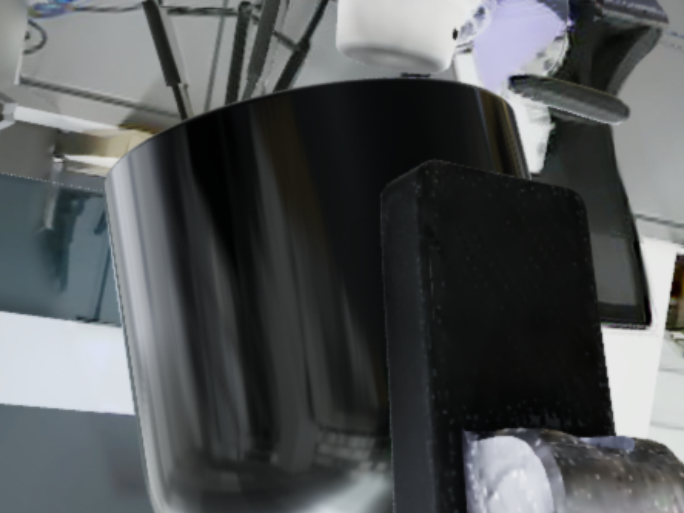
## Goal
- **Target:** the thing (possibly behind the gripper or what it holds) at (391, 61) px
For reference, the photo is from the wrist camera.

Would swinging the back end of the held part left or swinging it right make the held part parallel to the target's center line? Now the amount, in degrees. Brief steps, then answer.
Leading end at (315, 165)
30 mm back along its center line: (360, 396)
If it were straight, that would be at (274, 396)
The difference has a component of 84.1 px right
At about 8.05 px/mm, that's 84.1 / 8.05 = 10.4 mm
Its back end leans asin(10.4 / 30) = 20° that way, so its leading end points left
Answer: Left, 20°
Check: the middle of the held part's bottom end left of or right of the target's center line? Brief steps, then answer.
Leading end at (315, 165), target at (391, 61)
Gap along the axis ≈ 15.1 mm
Pushed straight on, it lands at (335, 51)
Its miss has a component of 57.3 px left
Scale that way ≈ 7.74 px/mm
Offset = 57.3 / 7.74 = 7.4 mm
Answer: Left
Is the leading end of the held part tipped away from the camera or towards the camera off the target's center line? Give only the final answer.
Away
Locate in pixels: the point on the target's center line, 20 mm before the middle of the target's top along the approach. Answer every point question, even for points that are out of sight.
(365, 213)
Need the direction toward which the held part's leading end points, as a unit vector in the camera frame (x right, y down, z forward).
[-0.21, -0.95, 0.24]
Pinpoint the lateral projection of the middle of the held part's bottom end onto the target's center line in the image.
(371, 175)
